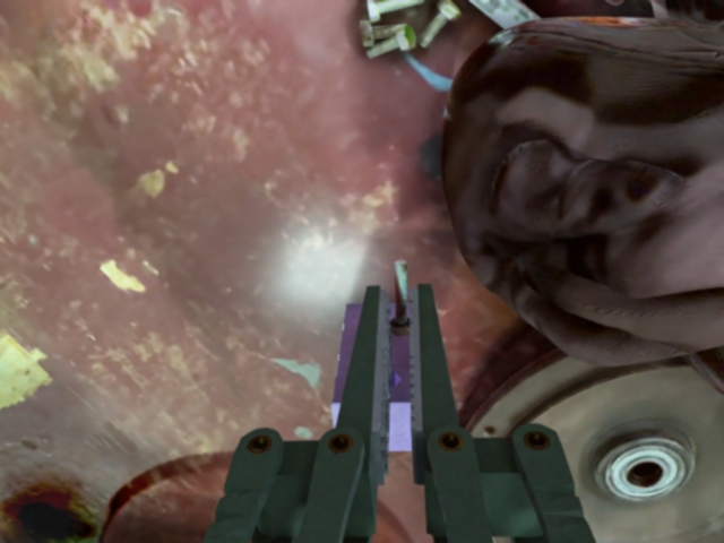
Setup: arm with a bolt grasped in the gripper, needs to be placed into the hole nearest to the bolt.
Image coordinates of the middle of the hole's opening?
(387, 379)
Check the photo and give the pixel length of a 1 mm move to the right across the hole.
2.7
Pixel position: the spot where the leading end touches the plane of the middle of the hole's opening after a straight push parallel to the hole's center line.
(402, 375)
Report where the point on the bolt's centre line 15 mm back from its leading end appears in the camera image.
(399, 293)
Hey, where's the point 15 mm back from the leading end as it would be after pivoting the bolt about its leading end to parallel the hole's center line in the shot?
(399, 294)
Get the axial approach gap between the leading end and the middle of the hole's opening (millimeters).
19.4
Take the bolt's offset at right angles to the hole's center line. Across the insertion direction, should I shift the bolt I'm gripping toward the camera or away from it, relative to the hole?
I should shift it toward the camera.
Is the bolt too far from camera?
Yes
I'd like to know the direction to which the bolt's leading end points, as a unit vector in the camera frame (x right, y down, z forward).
[0.06, 0.91, 0.40]
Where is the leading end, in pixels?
(401, 331)
